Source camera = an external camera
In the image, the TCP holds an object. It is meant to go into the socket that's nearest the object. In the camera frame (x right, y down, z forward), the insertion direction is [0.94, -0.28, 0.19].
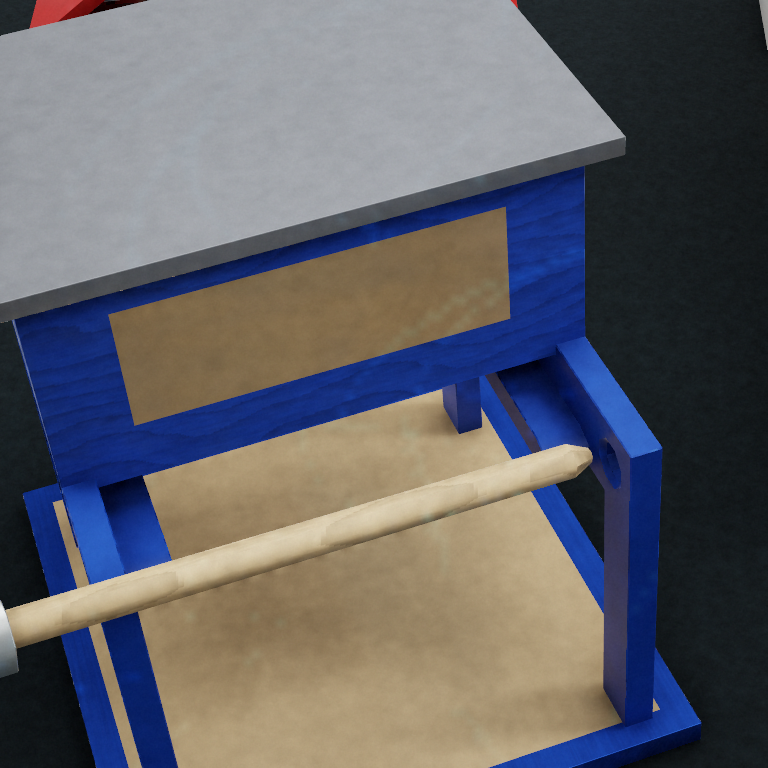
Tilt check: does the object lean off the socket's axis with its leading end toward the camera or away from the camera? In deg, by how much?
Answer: 12° away

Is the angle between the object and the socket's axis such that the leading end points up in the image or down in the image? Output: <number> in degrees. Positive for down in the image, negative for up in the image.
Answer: 0

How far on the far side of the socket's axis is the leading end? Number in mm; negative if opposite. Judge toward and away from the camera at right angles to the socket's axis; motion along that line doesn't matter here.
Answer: +3

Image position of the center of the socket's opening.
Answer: (610, 463)

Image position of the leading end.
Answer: (589, 455)

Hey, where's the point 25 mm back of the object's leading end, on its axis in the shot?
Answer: (495, 483)

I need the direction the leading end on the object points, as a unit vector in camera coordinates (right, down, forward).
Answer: [0.89, -0.24, 0.38]

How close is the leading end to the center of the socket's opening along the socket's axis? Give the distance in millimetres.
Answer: 3 mm

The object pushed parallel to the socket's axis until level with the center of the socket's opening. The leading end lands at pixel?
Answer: (602, 451)
